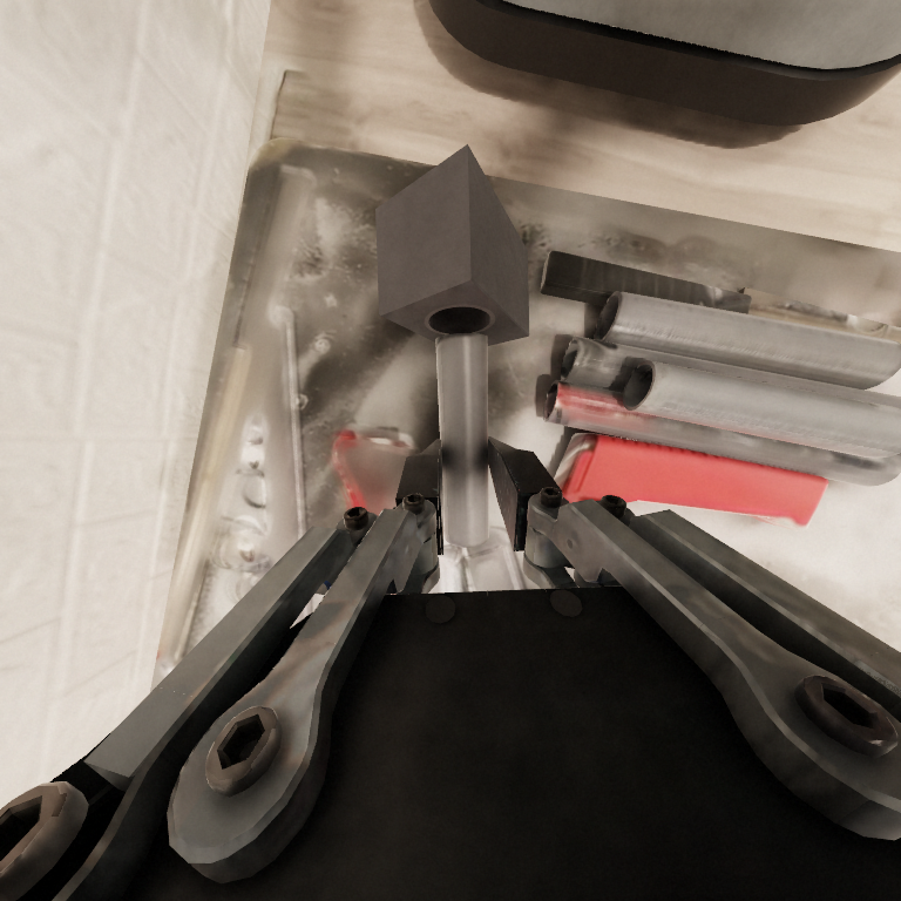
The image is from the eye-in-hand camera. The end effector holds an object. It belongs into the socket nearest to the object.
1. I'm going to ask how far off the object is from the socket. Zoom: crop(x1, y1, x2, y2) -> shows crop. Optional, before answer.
crop(260, 240, 590, 570)
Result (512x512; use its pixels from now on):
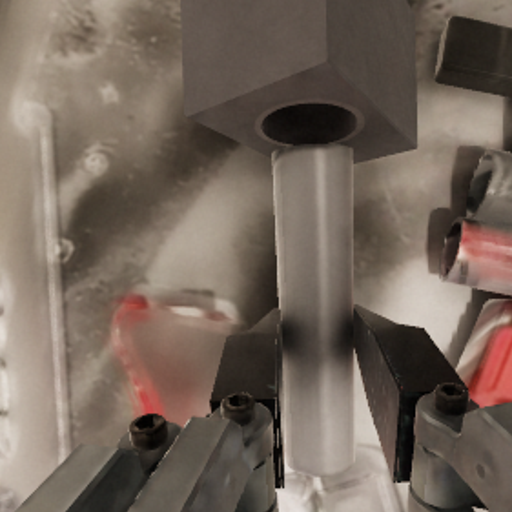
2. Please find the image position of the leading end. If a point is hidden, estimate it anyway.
[312, 152]
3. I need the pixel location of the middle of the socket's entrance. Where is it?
[309, 126]
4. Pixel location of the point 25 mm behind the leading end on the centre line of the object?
[314, 245]
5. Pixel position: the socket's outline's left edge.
[261, 129]
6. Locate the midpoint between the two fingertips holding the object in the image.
[315, 314]
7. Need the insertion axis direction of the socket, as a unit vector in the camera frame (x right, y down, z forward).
[-0.03, -1.00, -0.02]
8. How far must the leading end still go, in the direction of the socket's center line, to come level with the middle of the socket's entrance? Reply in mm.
6.1 mm
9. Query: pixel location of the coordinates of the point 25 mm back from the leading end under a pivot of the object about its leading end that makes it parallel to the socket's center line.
[314, 244]
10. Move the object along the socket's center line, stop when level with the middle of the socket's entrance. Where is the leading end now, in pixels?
[311, 129]
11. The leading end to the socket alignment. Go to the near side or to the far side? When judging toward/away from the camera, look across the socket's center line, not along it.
near side
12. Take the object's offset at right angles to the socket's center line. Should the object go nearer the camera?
Yes
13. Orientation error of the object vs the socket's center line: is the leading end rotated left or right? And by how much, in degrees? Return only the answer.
0.0°
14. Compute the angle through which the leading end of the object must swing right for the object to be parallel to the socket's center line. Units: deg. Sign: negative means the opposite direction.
0.0
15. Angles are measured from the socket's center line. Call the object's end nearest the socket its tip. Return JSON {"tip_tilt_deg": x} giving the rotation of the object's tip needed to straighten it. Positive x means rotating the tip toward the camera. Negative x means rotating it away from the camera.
{"tip_tilt_deg": -10.7}
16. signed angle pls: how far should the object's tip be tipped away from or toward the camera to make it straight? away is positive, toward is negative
+10.7°
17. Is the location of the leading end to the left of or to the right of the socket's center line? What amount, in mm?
0.6 mm right
